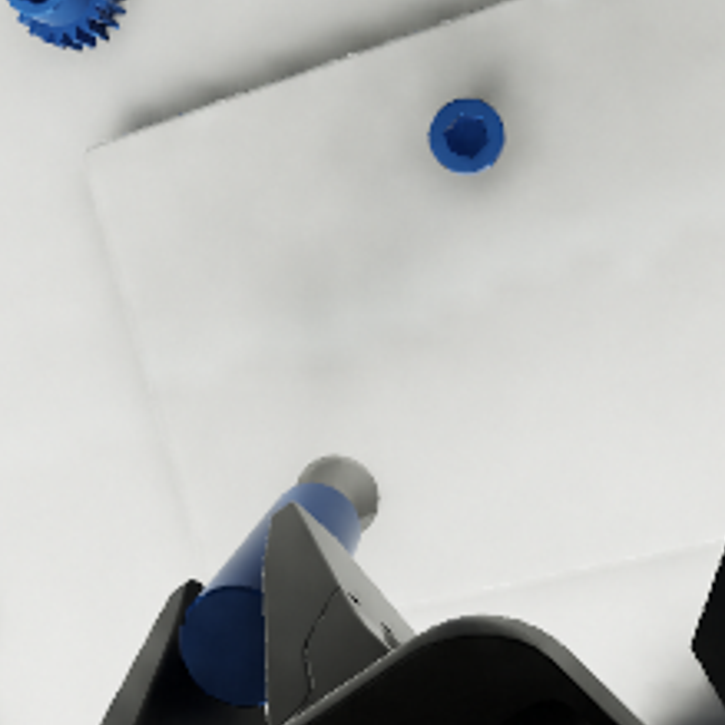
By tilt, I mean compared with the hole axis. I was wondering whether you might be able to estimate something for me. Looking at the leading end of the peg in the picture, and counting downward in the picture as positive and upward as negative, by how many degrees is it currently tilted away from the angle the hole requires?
-2°
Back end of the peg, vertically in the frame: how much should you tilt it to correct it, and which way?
2°, up
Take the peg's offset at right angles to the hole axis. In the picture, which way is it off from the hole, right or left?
right
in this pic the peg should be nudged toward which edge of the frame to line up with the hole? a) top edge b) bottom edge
b
